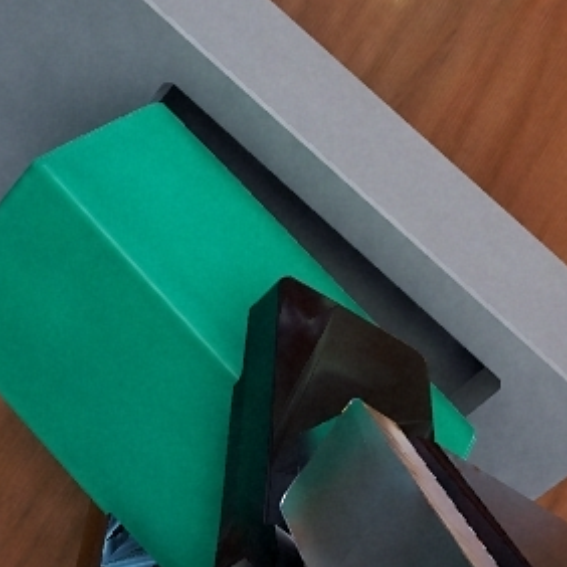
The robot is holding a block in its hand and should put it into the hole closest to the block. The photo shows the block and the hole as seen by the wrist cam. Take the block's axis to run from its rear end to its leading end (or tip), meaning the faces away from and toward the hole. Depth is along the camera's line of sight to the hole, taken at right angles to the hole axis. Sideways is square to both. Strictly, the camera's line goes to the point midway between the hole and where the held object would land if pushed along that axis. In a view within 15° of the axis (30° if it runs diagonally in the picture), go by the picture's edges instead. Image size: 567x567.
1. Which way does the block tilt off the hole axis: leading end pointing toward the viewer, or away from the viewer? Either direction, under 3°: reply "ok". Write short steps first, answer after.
Leading end at (252, 322)
20 mm back along its center line: (182, 388)
If it were straight, that would be at (197, 406)
The difference has a component of 5.4 px toward the viewer
At about 6.56 px/mm, that's 5.4 / 6.56 = 0.8 mm
Its rear end leans asin(0.8 / 20) = 2° that way, so its leading end points away from the viewer
=> ok
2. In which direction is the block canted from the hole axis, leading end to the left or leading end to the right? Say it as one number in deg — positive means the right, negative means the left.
7
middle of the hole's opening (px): (270, 295)
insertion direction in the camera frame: [0.34, -0.33, 0.88]
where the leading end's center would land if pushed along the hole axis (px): (269, 296)
